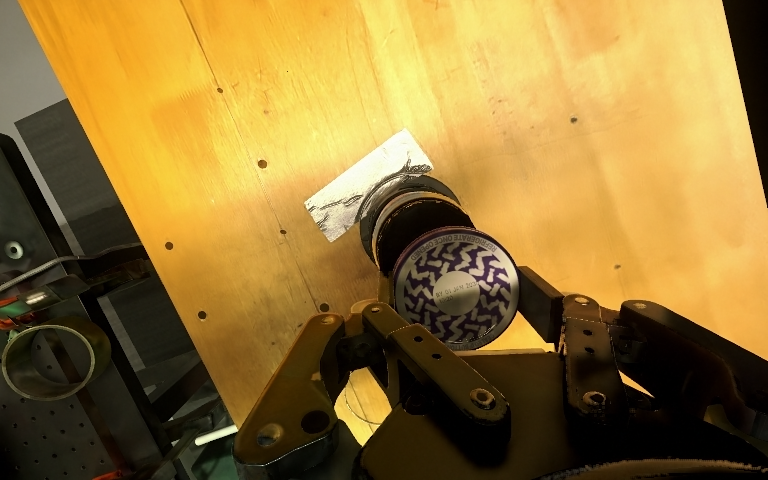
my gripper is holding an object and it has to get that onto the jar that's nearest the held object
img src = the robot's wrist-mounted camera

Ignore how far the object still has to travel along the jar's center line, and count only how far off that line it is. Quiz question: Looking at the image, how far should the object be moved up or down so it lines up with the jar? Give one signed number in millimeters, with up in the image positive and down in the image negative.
+15.7 mm
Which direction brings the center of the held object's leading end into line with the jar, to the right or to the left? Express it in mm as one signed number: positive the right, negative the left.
-10.9
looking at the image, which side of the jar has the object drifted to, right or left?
right
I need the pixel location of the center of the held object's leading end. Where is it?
(453, 288)
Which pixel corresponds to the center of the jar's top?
(430, 254)
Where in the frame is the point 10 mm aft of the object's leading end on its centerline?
(457, 294)
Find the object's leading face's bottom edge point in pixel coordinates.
(450, 346)
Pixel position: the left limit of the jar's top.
(377, 254)
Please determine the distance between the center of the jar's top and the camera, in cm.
17.7 cm
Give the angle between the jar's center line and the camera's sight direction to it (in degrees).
13 degrees
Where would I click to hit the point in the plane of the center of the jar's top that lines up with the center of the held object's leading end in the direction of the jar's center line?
(448, 280)
